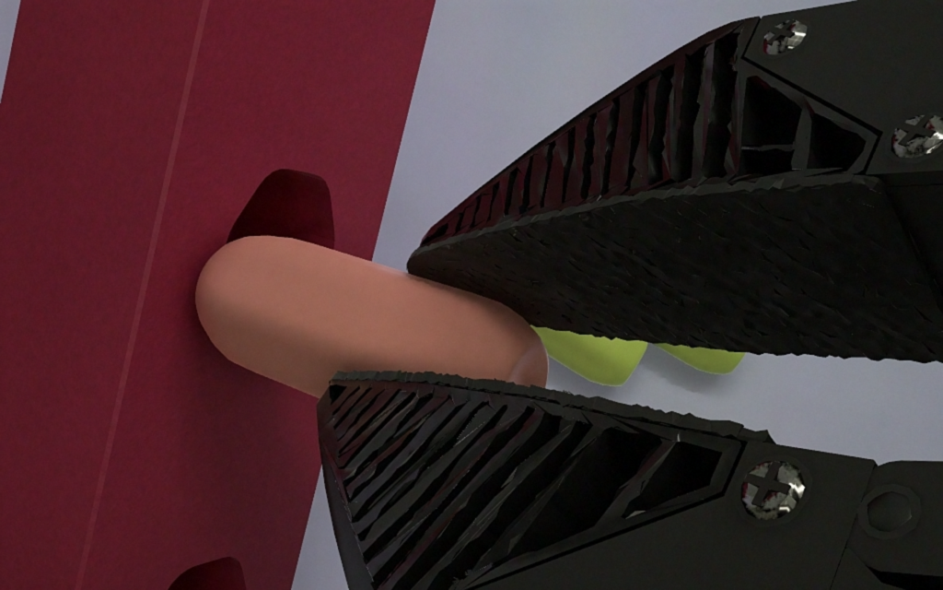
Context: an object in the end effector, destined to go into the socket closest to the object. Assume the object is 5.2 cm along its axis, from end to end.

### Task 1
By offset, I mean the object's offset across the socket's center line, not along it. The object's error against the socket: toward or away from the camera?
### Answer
Toward
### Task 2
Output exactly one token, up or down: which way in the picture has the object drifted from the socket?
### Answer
down
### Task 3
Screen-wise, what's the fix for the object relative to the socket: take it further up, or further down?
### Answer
Take it further up on the screen.
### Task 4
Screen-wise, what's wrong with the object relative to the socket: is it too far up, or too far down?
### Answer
It's too far down on the screen.
